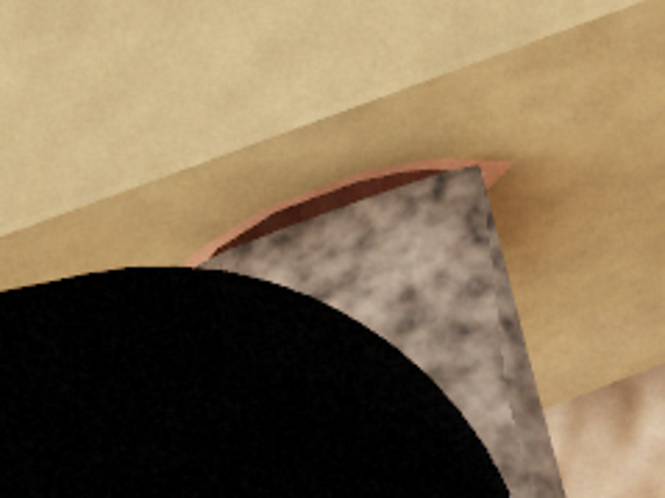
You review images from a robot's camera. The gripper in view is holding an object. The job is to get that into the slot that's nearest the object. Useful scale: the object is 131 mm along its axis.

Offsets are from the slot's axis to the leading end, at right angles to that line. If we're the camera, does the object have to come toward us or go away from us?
away from us

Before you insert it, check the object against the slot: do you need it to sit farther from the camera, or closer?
Farther

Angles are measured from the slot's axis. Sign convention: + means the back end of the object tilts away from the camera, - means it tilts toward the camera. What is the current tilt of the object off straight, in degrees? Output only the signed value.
-2

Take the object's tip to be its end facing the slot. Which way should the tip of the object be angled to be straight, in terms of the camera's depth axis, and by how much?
Toward the camera, 2°

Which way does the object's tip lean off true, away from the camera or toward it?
Away
